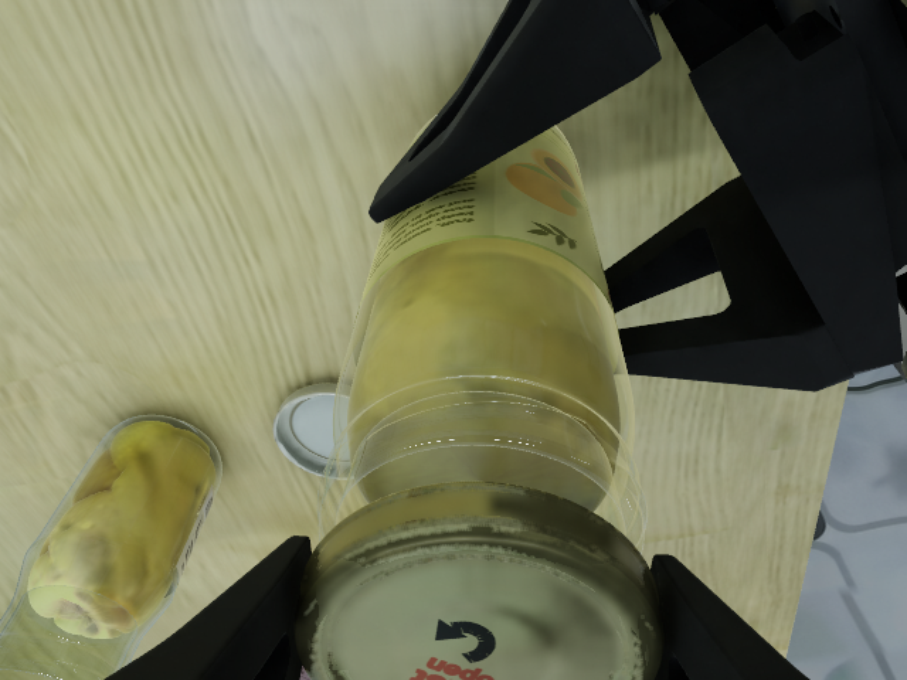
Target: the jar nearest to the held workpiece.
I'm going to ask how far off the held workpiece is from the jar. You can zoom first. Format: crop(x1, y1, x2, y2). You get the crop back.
crop(220, 140, 760, 680)
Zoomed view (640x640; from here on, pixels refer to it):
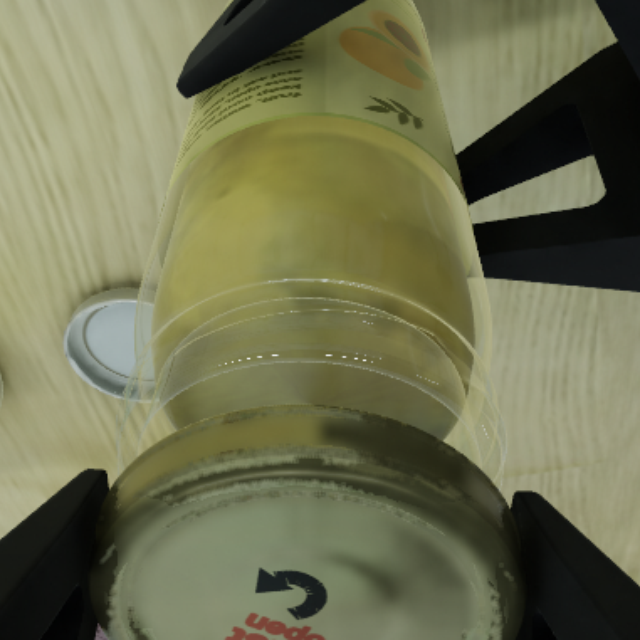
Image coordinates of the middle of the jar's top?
(307, 486)
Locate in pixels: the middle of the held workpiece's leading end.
(305, 559)
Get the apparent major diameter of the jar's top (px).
388 px
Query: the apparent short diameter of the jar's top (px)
235 px
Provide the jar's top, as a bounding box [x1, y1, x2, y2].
[116, 350, 503, 587]
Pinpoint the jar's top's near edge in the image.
(311, 349)
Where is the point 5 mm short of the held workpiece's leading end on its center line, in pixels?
(304, 592)
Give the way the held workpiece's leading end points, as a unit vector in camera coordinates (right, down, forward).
[0.05, -0.50, 0.86]
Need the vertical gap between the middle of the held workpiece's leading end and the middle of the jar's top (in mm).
4.3 mm
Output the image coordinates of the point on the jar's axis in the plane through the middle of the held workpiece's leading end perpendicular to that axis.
(306, 516)
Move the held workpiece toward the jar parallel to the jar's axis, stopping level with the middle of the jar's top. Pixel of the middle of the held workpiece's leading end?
(306, 530)
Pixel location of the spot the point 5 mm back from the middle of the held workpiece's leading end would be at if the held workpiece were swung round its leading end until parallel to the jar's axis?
(304, 595)
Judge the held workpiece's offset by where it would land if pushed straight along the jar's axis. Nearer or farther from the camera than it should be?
farther
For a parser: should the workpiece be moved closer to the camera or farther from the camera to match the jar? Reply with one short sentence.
It should be moved closer to the camera.
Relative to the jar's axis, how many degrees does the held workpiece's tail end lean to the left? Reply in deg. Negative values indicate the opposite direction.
0
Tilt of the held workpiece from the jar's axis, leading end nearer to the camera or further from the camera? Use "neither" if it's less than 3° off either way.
Further
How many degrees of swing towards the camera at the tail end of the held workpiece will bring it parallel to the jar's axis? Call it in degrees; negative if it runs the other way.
-7
